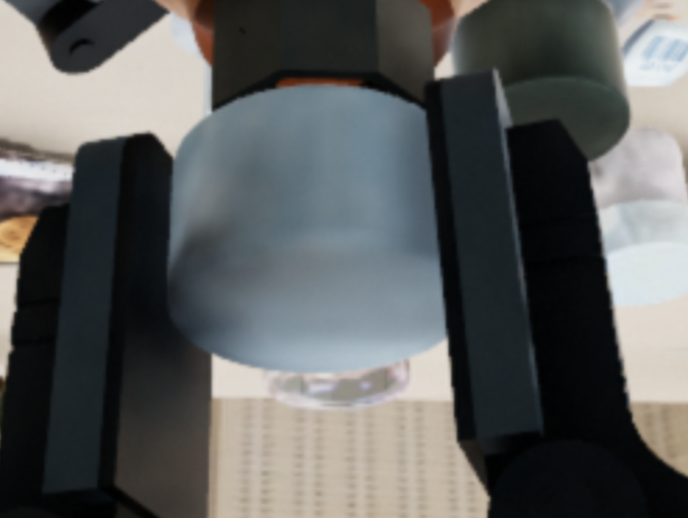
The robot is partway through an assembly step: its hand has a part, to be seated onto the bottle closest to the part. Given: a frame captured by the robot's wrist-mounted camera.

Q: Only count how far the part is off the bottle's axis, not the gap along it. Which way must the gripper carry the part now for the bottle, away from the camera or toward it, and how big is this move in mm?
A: Toward the camera, 2 mm.
